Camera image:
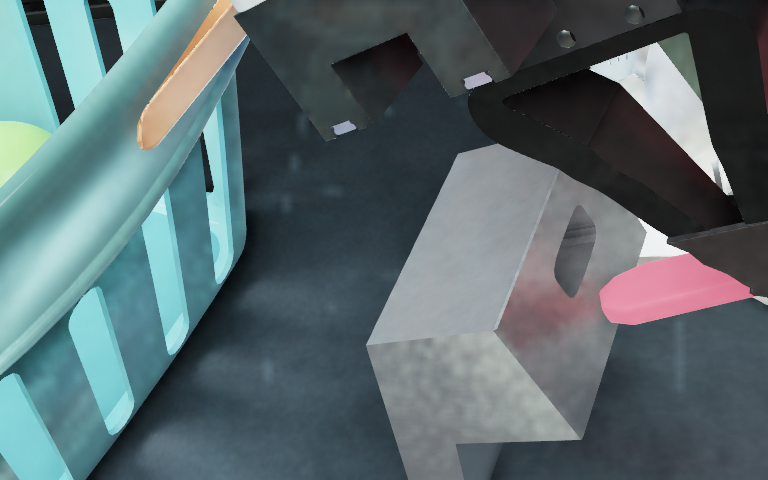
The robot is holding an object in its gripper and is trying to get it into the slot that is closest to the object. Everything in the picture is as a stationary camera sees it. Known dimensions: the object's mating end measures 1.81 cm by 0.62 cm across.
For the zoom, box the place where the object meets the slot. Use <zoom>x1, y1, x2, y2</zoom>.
<zoom>458, 170, 768, 480</zoom>
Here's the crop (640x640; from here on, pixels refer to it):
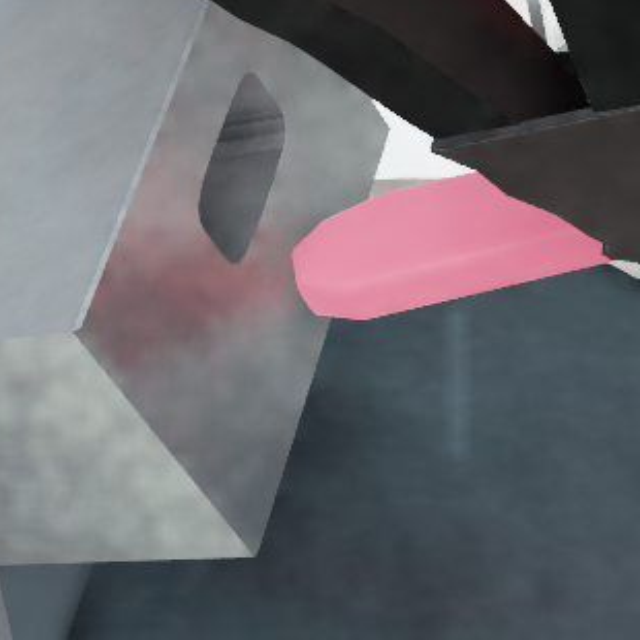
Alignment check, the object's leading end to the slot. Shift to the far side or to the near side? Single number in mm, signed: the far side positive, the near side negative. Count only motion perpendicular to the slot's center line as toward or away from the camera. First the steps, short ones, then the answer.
Leading end at [307, 266], slot at [243, 167]
Gap along the axis ≈ 1.6 mm
Pushed straight in, it lands at [295, 268]
Its miss has a component of 35.7 px to the far side
Scale that way ≈ 4.6 px/mm
Offset = 35.7 / 4.6 = 7.8 mm
So: -7.8
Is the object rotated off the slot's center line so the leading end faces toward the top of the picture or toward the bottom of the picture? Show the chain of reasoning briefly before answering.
Leading end at [307, 266]
20 mm back along its center line: [464, 237]
If it were straight, that would be at [471, 245]
The difference has a component of 9.4 px toward the top of the picture
At about 9.37 px/mm, that's 9.4 / 9.37 = 1.0 mm
Its back end leans asin(1.0 / 20) = 3° that way, so its leading end points toward the bottom of the picture
So: Down
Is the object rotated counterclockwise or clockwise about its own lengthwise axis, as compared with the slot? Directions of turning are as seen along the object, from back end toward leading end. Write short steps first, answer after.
Across its leading end, its midline runs from [295, 246] to [320, 286]
Matched to the slot, that would run from [293, 249] to [321, 283]
So it's rolled about 9° clockwise
So: Clockwise
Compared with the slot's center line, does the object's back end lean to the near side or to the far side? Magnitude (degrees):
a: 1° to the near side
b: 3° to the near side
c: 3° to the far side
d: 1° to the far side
b
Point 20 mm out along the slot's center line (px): [406, 140]
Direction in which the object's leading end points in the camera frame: [-0.70, 0.19, 0.69]
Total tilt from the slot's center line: 4°
